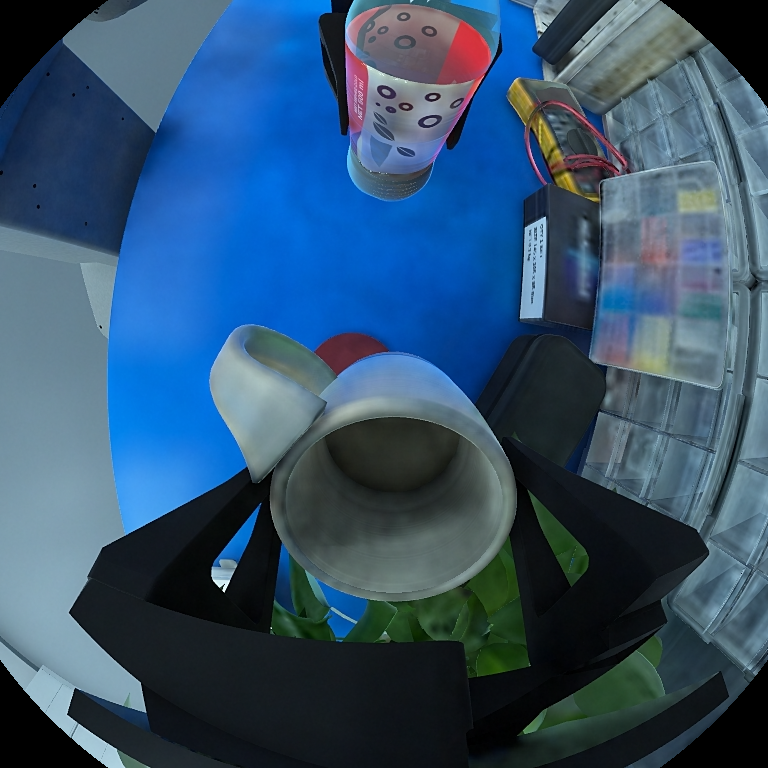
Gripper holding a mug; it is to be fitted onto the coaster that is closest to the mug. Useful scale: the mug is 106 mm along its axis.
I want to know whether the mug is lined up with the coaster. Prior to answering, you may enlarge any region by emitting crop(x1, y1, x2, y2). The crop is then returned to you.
crop(180, 290, 540, 650)
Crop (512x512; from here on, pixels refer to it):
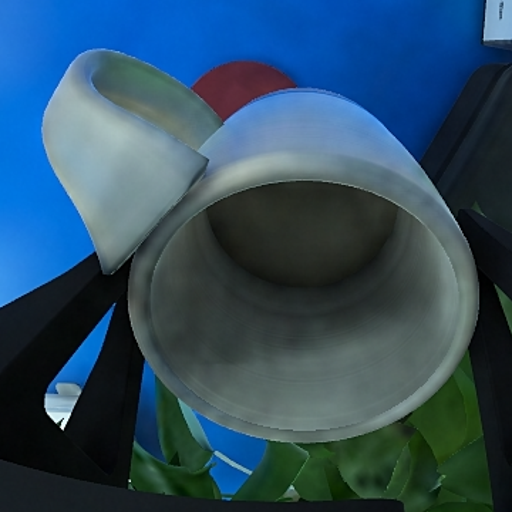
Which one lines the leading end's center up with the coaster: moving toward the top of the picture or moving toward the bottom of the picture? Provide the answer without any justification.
up
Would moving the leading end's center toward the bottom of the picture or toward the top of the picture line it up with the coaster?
up
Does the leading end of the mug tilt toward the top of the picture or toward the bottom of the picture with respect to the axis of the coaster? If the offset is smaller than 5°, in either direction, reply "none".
none
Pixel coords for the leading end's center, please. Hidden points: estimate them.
[302, 187]
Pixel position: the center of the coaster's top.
[244, 128]
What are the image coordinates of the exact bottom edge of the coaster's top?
[245, 193]
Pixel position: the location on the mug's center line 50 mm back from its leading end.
[305, 235]
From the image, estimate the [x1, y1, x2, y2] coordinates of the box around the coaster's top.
[178, 60, 311, 192]
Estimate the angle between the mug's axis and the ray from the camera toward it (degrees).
17.0°
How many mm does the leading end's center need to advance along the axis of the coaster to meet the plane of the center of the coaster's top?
Unclear when looking along the axis: about 104 to 135 mm. A look from the side would help.
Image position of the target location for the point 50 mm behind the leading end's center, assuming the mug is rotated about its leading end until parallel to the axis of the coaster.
[322, 231]
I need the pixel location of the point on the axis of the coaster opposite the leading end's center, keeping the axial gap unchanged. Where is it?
[245, 172]
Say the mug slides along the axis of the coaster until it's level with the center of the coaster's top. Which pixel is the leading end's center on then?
[279, 137]
